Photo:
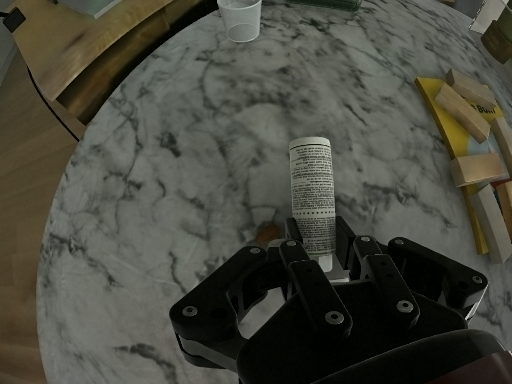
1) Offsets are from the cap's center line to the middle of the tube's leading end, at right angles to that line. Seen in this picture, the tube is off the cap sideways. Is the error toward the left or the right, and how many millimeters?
Toward the left, 9.0 mm
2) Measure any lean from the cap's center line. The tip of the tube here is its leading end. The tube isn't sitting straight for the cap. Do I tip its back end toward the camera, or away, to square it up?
Away
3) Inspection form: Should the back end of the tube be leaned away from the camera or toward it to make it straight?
The back end should be leaned 13° away from the camera.
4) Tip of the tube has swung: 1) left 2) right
1
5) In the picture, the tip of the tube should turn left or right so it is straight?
right
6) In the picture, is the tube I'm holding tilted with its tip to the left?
Yes
